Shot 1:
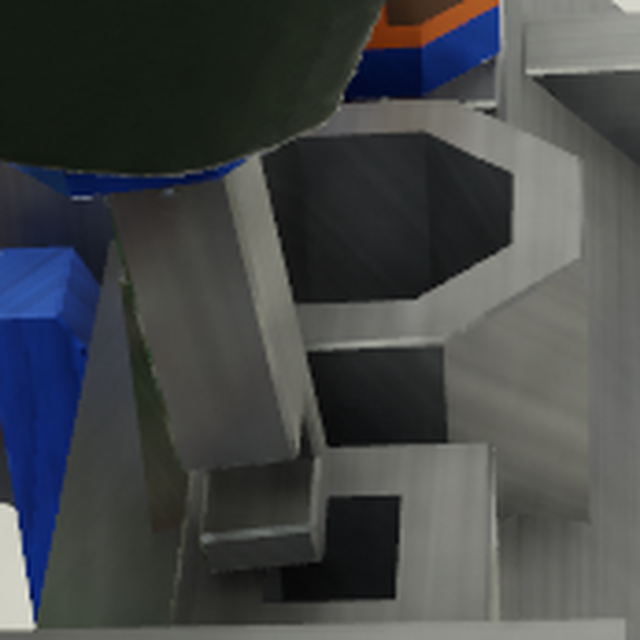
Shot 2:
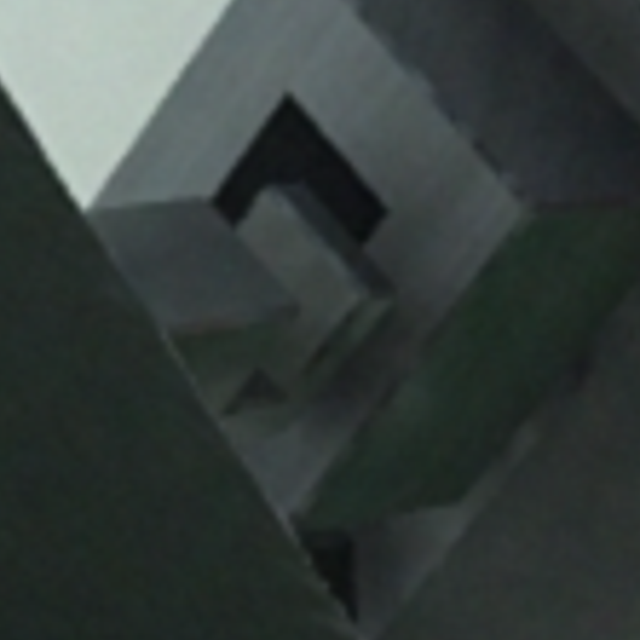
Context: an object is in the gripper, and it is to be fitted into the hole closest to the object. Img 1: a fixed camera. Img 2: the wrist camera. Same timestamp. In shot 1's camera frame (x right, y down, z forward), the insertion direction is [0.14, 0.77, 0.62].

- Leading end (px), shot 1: (270, 518)
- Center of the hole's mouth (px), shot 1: (332, 548)
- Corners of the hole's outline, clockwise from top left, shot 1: (272, 498), (402, 494), (396, 600), (261, 603)
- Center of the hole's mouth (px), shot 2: (279, 230)
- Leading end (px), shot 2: (293, 308)
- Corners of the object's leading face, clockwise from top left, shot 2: (302, 177), (405, 290), (284, 438), (186, 325)
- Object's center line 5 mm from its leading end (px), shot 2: (220, 321)
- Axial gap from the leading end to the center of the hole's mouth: 1.3 mm
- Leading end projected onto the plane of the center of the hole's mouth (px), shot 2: (315, 305)
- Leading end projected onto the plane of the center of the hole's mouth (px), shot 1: (272, 538)
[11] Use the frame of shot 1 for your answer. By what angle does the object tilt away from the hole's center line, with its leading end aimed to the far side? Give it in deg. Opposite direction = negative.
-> 3
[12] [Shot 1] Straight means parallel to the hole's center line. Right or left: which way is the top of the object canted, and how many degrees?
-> Left, 6 degrees
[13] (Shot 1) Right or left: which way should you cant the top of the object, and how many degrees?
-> Right, 6 degrees
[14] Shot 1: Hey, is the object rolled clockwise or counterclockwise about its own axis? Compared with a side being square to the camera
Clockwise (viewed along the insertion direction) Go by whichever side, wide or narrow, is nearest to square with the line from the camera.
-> Clockwise
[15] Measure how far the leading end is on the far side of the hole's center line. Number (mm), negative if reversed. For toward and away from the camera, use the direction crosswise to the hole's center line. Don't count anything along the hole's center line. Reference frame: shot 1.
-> 1.3
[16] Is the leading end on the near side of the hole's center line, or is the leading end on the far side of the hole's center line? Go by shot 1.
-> Far side
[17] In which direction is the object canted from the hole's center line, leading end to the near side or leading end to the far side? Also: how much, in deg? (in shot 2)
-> Far side, 7°
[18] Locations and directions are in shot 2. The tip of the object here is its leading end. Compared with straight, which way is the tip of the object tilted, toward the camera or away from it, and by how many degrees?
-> Away from the camera, 7°
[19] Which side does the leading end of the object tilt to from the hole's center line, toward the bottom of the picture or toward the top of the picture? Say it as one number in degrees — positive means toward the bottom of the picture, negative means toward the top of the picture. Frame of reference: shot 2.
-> -2
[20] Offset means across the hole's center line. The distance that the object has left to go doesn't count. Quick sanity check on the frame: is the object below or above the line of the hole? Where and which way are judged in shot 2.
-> Below
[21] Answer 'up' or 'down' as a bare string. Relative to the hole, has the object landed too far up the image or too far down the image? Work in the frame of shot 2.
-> down
